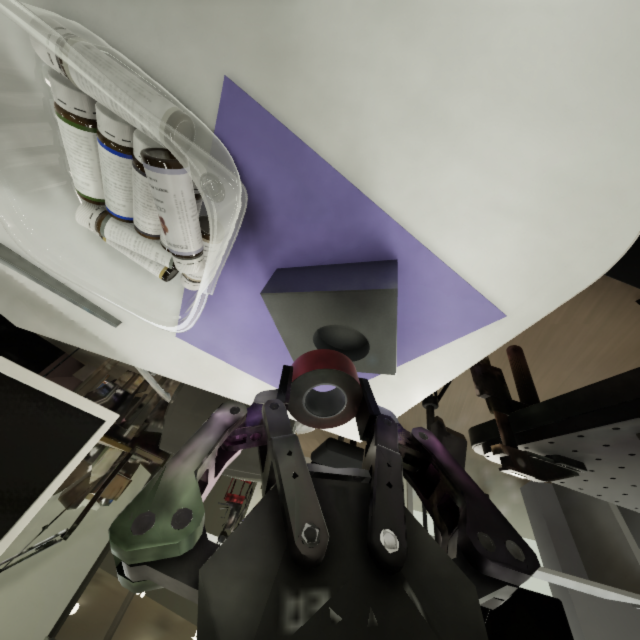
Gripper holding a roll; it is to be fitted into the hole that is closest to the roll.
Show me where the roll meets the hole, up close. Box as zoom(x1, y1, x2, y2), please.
zoom(250, 270, 420, 440)
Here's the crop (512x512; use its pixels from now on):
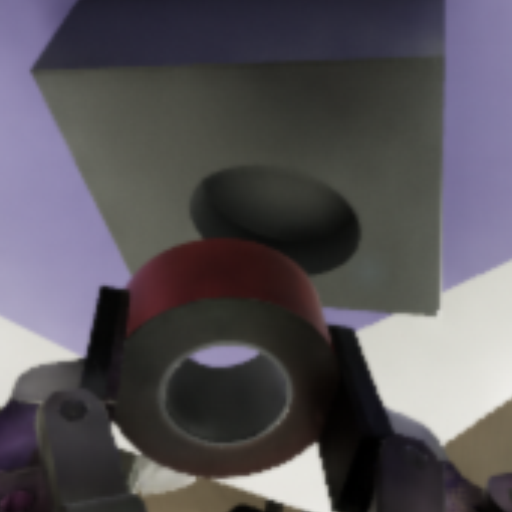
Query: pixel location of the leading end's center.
(219, 324)
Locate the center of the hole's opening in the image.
(272, 225)
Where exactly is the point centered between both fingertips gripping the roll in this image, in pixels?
(219, 331)
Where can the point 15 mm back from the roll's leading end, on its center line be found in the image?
(222, 365)
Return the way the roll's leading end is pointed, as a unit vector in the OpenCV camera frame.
[-0.04, -0.40, 0.92]
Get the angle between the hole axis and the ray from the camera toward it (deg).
52
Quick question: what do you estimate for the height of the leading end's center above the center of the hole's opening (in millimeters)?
43
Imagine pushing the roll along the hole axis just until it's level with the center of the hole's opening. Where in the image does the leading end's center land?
(251, 198)
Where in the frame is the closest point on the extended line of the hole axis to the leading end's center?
(244, 351)
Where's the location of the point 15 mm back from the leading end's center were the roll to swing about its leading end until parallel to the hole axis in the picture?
(205, 379)
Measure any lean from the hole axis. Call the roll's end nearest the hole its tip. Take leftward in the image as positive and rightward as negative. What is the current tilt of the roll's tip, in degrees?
12°
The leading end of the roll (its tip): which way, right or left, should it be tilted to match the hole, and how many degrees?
Right, 12°
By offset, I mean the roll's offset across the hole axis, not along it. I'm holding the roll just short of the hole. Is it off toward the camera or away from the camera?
It's off toward the camera.
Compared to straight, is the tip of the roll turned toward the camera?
No
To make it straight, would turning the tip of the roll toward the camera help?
Yes
